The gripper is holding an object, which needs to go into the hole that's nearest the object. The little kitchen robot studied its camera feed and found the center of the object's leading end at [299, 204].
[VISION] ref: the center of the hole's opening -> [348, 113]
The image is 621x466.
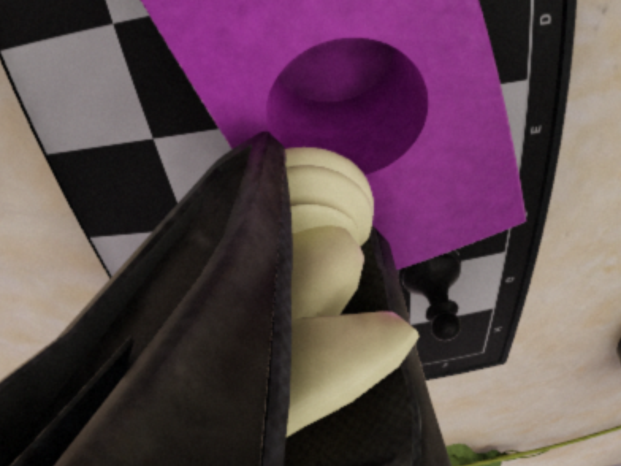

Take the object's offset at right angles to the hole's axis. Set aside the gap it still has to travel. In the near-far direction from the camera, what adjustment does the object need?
Move it nearer the camera.

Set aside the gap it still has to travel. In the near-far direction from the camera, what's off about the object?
It's too far from the camera.

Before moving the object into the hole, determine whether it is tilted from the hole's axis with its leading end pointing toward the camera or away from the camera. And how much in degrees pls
away, 2°

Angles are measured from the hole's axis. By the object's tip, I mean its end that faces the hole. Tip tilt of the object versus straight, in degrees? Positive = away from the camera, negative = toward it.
+2°

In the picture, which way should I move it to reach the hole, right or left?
right

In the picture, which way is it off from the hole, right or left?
left

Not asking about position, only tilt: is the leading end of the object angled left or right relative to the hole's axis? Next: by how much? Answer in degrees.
left, 2°

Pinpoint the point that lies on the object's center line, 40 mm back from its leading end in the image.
[319, 415]

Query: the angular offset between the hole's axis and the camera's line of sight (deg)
33°

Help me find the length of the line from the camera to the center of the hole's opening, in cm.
8.3 cm

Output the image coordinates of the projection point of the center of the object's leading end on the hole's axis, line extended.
[350, 122]

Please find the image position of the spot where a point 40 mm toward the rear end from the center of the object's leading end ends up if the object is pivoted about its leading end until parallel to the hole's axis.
[310, 420]

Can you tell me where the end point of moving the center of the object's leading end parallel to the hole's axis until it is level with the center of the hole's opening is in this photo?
[298, 195]
